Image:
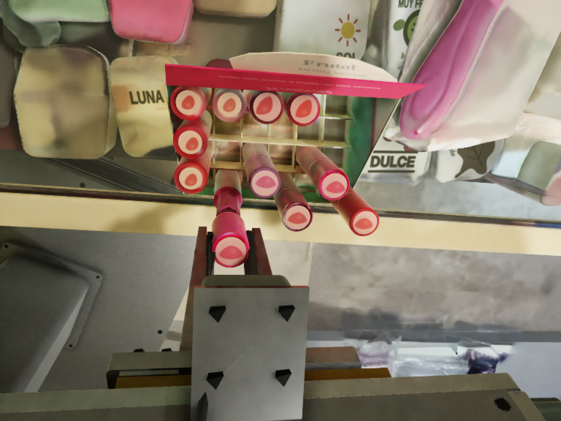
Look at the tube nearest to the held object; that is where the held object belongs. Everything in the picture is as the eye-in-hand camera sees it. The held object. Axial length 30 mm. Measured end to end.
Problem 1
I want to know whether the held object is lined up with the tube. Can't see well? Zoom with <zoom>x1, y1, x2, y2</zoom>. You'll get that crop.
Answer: <zoom>190, 180, 290, 280</zoom>
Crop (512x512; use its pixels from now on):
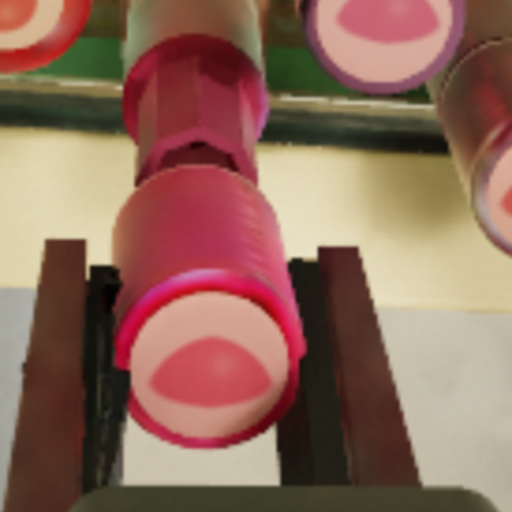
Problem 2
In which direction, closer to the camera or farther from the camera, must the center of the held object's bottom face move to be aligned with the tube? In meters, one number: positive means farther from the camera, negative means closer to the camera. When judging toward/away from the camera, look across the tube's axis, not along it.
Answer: -0.0021
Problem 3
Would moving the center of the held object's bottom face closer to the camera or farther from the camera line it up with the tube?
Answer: closer
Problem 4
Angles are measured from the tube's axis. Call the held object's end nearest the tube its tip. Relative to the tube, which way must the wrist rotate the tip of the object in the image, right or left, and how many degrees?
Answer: Right, 2 degrees
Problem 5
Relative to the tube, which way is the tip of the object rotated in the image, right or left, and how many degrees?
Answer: Left, 2 degrees
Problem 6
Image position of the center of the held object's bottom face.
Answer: [196, 243]
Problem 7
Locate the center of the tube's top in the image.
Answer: [198, 185]
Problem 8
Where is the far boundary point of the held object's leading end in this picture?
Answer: [198, 321]
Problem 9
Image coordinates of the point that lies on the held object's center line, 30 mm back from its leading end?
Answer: [209, 365]
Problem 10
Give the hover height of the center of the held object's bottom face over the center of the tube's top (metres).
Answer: 0.0115 m
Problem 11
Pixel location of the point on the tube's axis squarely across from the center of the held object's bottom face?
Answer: [199, 224]
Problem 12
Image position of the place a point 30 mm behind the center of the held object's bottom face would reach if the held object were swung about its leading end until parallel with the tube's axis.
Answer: [199, 368]
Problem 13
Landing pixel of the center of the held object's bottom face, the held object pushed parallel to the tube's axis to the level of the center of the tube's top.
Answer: [195, 203]
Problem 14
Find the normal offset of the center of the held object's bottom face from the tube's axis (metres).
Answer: 0.0021 m
